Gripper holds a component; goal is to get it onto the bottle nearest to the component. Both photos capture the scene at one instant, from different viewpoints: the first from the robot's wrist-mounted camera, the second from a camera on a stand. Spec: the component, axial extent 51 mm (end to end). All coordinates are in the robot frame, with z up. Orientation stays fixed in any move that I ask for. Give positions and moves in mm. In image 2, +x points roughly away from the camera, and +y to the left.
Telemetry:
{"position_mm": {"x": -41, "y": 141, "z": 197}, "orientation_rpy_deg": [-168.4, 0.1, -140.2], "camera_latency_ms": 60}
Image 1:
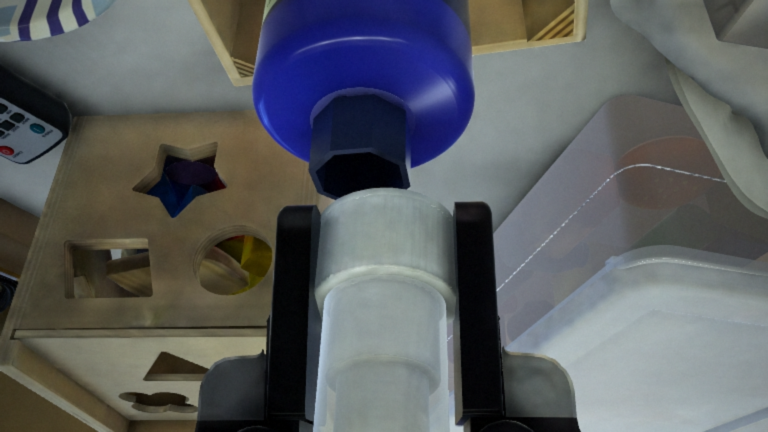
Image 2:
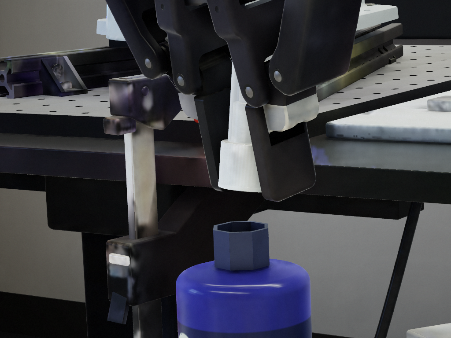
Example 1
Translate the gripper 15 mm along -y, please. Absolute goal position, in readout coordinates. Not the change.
{"x": -41, "y": 126, "z": 197}
